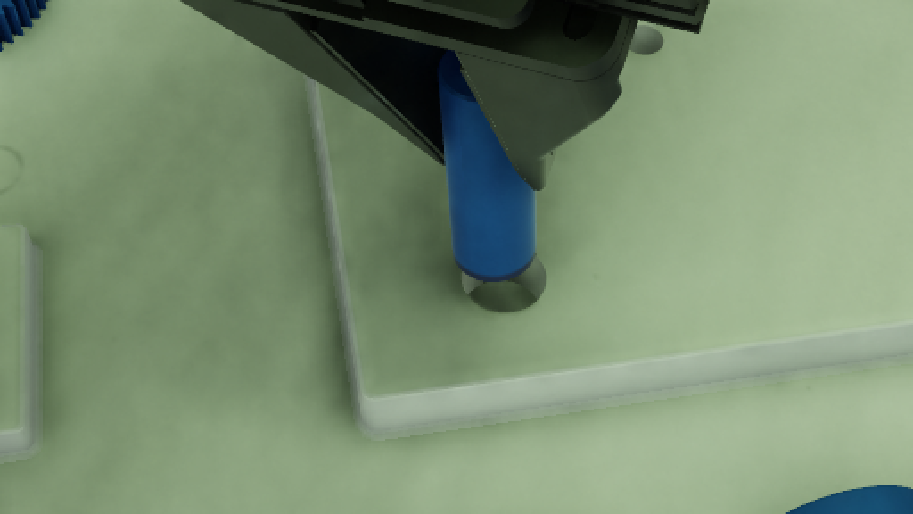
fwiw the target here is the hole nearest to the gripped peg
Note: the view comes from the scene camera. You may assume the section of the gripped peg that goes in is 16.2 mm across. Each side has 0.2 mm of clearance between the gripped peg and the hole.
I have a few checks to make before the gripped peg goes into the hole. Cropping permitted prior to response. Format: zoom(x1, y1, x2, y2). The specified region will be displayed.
zoom(360, 80, 660, 380)
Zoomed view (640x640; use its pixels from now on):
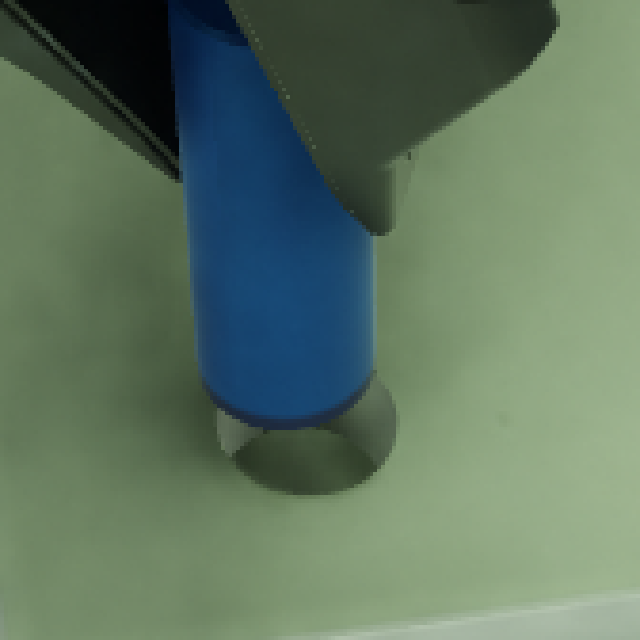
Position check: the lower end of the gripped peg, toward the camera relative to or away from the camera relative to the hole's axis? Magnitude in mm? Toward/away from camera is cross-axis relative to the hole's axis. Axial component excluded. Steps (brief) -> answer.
Bottom at (286, 363), hole at (307, 419)
Gap along the axis ≈ 11.5 mm
Pushed straight in, it lands at (282, 435)
Its miss has a component of 17.5 px toward the camera
Scale that way ≈ 8.82 px/mm
Offset = 17.5 / 8.82 = 2.0 mm
Answer: toward, 2.0 mm
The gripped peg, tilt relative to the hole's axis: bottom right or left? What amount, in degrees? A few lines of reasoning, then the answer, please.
Bottom at (286, 363)
30 mm back along its center line: (273, 137)
If it were straight, that would be at (298, 150)
The difference has a component of 25.5 px left
At about 12.15 px/mm, that's 25.5 / 12.15 = 2.1 mm
Its top leans asin(2.1 / 30) = 4° that way, so its bottom points right
Answer: right, 4 degrees
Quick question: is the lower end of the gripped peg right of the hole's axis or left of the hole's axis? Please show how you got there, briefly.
Bottom at (286, 363), hole at (307, 419)
Gap along the axis ≈ 11.5 mm
Pushed straight in, it lands at (282, 435)
Its miss has a component of 23.4 px left
Scale that way ≈ 10.71 px/mm
Offset = 23.4 / 10.71 = 2.2 mm
Answer: left
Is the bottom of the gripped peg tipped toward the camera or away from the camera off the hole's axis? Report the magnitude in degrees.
toward, 3 degrees
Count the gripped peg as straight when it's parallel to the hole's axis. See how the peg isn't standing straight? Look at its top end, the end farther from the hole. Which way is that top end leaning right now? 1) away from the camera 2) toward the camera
1
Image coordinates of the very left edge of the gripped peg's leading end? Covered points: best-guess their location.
(197, 361)
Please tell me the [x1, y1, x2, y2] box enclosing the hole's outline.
[217, 346, 395, 494]
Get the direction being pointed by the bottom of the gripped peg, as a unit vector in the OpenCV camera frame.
[0.06, 0.62, 0.78]
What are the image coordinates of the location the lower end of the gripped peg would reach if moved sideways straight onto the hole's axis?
(311, 346)
